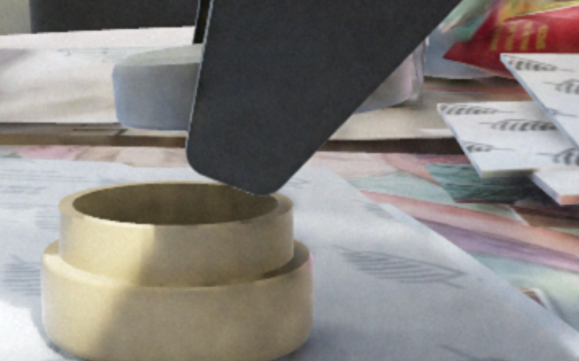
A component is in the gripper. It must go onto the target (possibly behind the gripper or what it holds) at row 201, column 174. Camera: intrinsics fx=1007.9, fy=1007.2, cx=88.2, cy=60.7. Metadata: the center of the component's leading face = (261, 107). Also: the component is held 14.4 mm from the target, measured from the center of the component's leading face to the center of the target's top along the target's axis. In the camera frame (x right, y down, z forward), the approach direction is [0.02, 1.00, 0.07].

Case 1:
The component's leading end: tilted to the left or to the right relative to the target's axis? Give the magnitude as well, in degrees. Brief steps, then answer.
Leading end at (261, 107)
10 mm back along its center line: (253, 34)
If it were straight, that would be at (260, 33)
The difference has a component of 6.8 px to the left
At about 7.49 px/mm, that's 6.8 / 7.49 = 0.9 mm
Its rear end leans asin(0.9 / 10) = 5° that way, so its leading end points to the right
Answer: Right, 5 deg
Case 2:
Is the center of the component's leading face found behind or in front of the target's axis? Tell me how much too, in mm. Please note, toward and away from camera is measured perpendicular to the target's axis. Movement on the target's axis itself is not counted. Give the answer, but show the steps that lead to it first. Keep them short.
Leading end at (261, 107), target at (174, 201)
Gap along the axis ≈ 14.4 mm
Pushed straight on, it lands at (262, 211)
Its miss has a component of 9.3 px toward the viewer
Scale that way ≈ 1.5 px/mm
Offset = 9.3 / 1.5 = 6.2 mm
Answer: In front, 6.2 mm
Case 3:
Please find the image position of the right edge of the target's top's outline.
(294, 202)
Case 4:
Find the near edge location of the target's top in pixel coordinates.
(169, 229)
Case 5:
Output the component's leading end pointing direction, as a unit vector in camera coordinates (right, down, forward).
[0.11, 0.99, 0.05]
